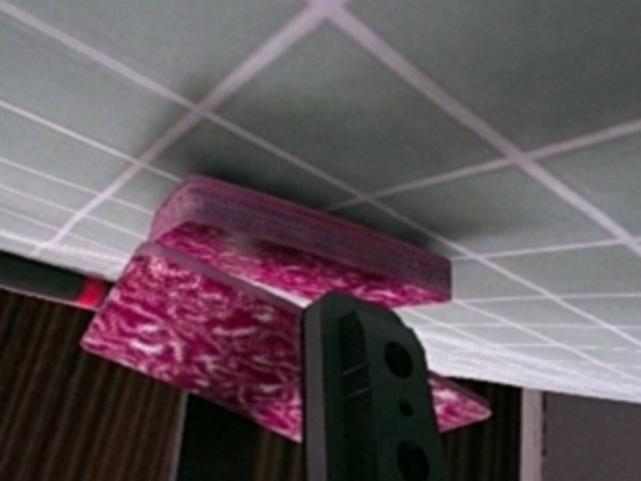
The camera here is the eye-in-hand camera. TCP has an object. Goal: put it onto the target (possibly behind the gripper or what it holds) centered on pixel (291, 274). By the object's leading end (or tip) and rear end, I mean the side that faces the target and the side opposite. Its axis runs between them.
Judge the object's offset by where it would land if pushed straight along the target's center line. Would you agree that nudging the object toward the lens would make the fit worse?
Yes
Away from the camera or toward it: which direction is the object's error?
Toward the camera.
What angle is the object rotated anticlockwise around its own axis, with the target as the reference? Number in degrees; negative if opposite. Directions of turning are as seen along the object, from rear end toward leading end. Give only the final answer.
1
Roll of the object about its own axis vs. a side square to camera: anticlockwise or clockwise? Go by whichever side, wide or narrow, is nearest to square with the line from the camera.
clockwise
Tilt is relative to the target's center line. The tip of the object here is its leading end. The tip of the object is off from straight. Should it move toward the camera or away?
toward
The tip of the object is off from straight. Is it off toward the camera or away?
away
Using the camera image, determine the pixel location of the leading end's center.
(274, 366)
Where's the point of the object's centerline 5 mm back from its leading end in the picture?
(270, 385)
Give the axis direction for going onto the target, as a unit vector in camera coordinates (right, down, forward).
[0.20, -0.94, 0.29]
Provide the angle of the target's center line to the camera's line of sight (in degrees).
77 degrees
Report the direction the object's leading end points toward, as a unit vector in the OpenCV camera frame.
[0.19, -0.73, 0.65]
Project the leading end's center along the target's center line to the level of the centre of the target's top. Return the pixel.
(296, 252)
